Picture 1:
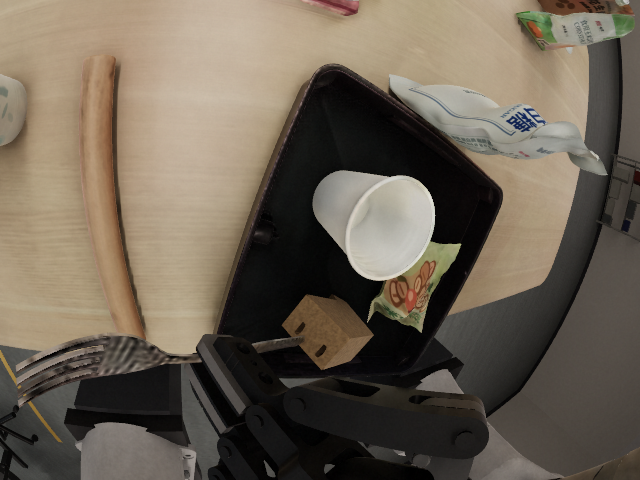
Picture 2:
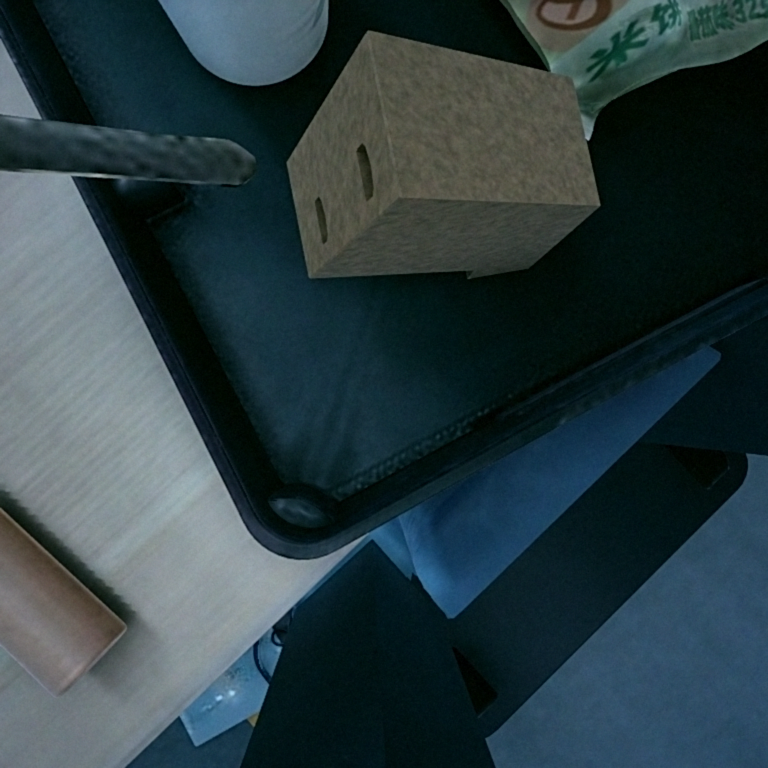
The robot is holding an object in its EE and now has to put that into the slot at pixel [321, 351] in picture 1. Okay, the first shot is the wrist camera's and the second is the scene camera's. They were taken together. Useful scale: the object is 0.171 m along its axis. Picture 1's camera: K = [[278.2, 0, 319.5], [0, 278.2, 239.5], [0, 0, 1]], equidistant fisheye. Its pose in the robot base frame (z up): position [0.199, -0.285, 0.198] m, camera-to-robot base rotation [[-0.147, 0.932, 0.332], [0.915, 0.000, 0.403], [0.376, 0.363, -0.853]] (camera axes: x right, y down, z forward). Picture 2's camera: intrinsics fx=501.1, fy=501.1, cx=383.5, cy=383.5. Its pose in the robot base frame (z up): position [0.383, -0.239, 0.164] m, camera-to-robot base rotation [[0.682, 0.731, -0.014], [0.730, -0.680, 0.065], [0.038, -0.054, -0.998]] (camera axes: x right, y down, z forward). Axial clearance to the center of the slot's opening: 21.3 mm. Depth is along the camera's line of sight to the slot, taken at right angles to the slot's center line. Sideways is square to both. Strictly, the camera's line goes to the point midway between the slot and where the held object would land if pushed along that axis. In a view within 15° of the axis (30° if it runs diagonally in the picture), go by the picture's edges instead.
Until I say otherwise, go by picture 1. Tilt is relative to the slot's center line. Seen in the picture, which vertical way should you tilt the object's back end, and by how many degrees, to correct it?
Up, 3.4°
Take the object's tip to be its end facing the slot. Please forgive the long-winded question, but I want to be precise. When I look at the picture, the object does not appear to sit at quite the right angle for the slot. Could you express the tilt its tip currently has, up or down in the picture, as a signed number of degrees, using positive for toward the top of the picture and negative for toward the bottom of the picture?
+3.4°
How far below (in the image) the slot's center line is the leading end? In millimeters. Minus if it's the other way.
-9.9
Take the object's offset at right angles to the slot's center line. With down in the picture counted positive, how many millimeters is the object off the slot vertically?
-9.9 mm
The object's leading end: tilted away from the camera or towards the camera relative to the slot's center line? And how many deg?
away, 2.2°
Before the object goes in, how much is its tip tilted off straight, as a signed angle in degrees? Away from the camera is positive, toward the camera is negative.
+2.2°
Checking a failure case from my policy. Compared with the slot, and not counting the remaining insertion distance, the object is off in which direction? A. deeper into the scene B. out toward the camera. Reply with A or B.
A
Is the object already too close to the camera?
No
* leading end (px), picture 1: [303, 340]
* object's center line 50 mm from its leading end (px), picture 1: [261, 348]
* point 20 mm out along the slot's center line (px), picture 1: [308, 353]
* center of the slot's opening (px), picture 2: [365, 171]
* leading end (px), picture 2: [254, 164]
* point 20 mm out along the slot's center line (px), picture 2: [277, 165]
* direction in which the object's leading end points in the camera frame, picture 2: [0.82, -0.15, 0.56]
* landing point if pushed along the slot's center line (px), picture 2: [344, 171]
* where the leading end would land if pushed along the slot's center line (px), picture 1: [317, 339]
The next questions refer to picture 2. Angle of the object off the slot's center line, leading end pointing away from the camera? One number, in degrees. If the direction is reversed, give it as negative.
3.7
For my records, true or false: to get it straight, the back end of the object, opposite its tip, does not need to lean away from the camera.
False
